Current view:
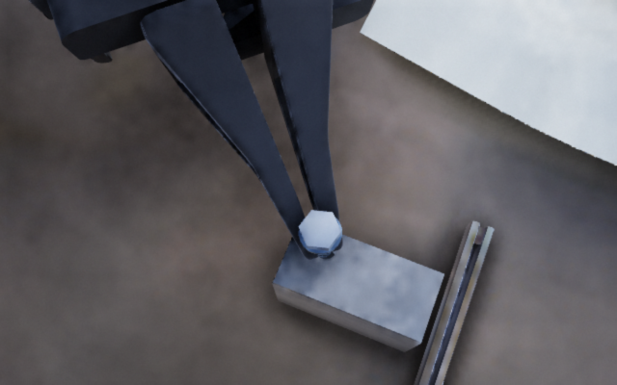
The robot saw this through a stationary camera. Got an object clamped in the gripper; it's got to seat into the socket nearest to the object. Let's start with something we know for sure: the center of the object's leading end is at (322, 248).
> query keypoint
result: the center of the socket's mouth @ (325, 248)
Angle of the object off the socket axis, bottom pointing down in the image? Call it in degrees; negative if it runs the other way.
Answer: 0.5

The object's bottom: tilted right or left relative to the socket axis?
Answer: Right

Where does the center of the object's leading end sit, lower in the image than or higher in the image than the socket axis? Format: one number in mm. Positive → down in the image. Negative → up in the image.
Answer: 2.5

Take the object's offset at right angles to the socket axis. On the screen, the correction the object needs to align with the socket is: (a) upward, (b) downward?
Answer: (a) upward

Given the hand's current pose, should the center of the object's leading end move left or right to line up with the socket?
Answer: Right

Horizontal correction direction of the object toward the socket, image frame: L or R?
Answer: R
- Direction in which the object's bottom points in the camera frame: [0.05, 0.33, 0.94]
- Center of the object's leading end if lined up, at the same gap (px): (326, 240)
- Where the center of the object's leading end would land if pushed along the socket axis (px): (322, 256)
